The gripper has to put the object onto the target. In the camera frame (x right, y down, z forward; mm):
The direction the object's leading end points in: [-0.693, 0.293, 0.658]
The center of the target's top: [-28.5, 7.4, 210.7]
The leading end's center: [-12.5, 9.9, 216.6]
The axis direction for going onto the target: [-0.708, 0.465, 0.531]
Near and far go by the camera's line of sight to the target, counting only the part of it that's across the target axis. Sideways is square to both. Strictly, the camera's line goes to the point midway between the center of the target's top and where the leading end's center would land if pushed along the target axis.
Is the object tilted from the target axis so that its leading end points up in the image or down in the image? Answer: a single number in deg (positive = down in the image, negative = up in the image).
-8

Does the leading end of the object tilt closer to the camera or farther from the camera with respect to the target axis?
farther

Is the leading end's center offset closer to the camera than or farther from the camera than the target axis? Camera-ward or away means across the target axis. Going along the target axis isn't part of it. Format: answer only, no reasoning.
farther

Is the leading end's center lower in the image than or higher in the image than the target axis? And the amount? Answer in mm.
lower, 11.2 mm
